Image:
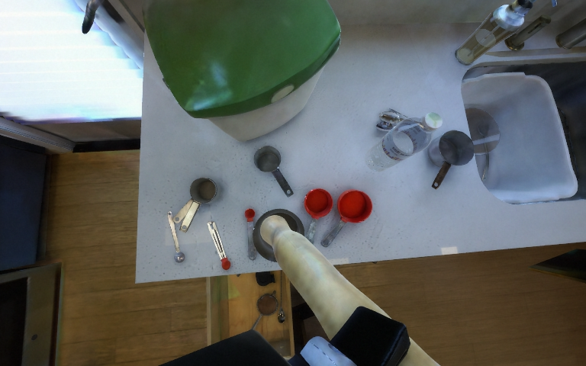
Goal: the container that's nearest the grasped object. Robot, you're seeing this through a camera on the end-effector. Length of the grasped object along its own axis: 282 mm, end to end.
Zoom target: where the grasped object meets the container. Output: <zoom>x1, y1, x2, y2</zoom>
<zoom>220, 160, 350, 290</zoom>
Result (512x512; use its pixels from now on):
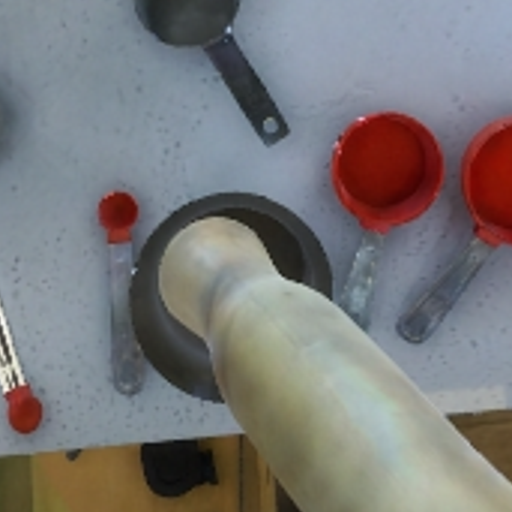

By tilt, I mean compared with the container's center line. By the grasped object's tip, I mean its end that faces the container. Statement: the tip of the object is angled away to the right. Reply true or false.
false

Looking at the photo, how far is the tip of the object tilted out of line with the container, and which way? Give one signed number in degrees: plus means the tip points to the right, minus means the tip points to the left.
-14°
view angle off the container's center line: 6°
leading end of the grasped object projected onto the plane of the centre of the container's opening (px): x=214, y=270

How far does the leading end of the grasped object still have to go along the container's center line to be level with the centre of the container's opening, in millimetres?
Hard to tell when looking along the axis: about 4 to 37 mm. A side view would settle it.
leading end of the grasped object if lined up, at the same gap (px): x=232, y=298
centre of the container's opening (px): x=232, y=296

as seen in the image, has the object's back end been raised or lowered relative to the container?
it's been lowered.

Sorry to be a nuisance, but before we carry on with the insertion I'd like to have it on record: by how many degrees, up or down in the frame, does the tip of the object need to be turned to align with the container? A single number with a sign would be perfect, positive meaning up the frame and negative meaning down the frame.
-10°
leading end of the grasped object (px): x=213, y=272
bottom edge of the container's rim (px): x=231, y=402
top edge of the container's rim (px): x=233, y=194

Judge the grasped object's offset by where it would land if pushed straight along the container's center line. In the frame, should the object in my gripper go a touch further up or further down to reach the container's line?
down

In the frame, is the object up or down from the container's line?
It's up from the line in the frame.
